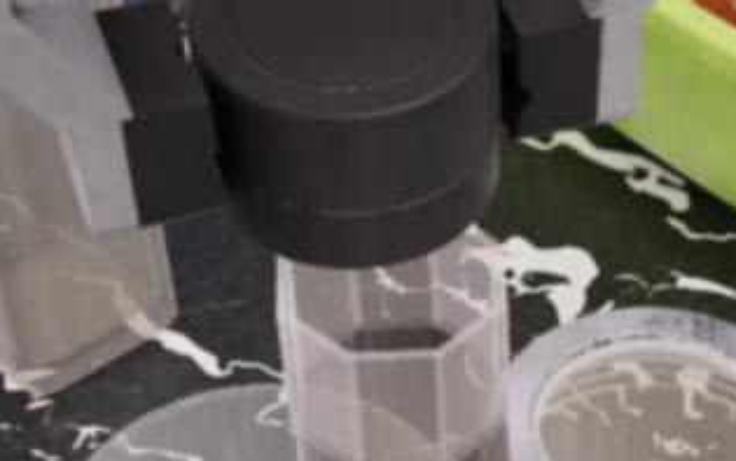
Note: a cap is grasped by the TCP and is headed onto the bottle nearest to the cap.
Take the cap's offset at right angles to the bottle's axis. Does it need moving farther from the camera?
No.
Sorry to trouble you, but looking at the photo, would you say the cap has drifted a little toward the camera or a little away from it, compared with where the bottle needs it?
away
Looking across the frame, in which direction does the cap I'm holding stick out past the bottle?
To the left.
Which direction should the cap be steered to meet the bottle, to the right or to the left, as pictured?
It should be steered to the right.
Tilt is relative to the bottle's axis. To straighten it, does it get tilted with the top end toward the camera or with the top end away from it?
Top away
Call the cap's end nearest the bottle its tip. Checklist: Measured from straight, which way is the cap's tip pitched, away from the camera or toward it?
The tip is pitched 4° away from the camera.
